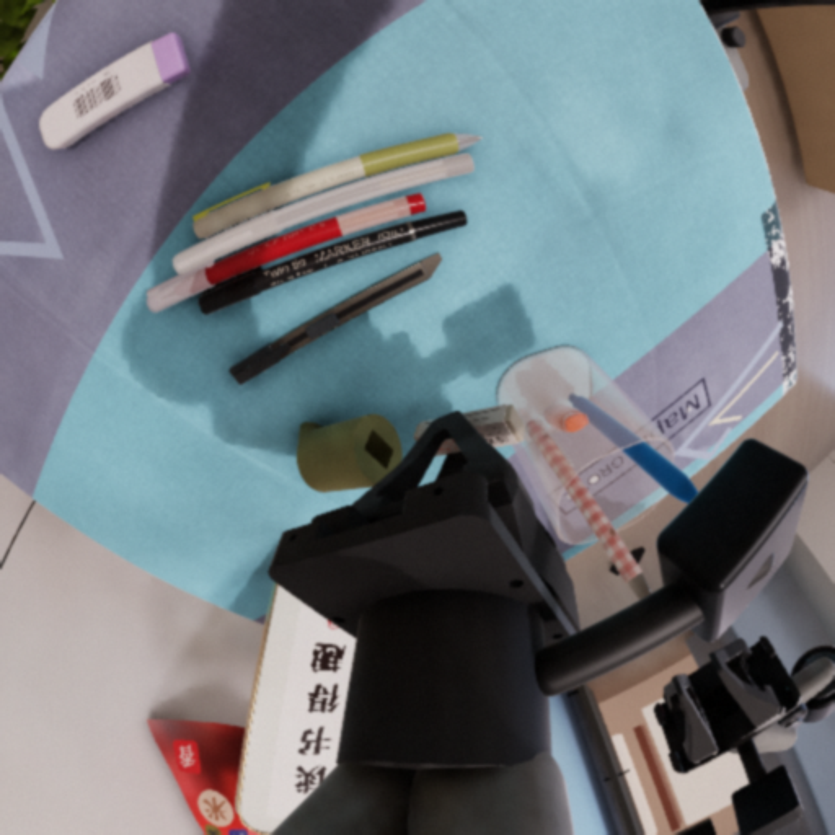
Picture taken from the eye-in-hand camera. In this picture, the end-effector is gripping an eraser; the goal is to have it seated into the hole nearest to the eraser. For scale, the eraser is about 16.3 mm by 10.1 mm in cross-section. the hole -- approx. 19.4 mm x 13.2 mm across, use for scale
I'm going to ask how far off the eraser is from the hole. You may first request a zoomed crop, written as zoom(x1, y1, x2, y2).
zoom(340, 280, 600, 540)
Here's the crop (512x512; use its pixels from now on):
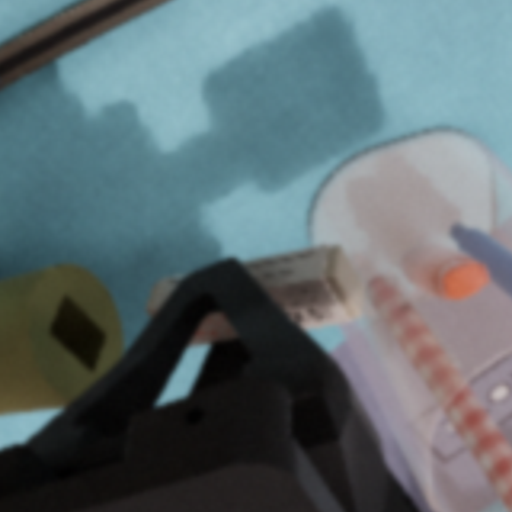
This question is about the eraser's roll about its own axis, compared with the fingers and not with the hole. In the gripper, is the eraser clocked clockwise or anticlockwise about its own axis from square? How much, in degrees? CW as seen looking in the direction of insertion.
Anticlockwise, 7°
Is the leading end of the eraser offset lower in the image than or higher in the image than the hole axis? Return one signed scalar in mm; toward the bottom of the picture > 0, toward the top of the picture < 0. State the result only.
-0.4
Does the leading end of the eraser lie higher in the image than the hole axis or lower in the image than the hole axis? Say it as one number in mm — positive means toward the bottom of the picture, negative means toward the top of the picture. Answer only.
-0.4
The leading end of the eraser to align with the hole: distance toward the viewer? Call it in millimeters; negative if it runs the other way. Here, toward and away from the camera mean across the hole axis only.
3.2
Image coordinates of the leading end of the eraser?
(165, 315)
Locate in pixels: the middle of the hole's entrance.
(79, 333)
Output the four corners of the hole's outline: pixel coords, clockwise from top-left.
(64, 292), (106, 334), (93, 373), (48, 332)
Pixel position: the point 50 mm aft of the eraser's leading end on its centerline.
(347, 281)
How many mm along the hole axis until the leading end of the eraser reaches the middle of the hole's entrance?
26.8 mm
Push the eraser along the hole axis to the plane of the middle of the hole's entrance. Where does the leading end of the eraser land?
(86, 330)
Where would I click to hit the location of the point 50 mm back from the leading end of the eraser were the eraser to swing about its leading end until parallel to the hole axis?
(345, 277)
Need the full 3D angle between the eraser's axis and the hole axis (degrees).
1°
